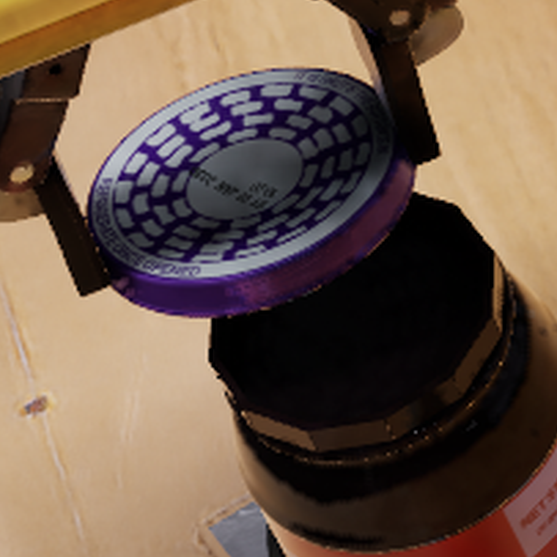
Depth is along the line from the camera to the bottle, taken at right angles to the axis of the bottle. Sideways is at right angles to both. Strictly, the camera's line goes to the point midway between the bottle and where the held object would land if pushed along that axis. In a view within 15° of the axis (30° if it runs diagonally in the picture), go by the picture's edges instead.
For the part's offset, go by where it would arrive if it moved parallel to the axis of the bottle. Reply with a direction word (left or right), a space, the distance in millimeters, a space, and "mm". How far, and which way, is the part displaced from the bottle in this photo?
left 7.8 mm
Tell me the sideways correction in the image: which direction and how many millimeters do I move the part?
Right, 7.8 mm
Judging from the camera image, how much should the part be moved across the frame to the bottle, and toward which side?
7.8 mm toward the right
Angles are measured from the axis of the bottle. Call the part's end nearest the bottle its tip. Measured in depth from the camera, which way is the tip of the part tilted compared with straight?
Toward the camera
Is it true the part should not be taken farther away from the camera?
Yes
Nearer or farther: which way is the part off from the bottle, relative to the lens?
Farther
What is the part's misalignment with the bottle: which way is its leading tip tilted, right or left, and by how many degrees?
Left, 4.7 degrees
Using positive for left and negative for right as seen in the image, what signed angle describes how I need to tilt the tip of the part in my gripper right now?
-4.7°
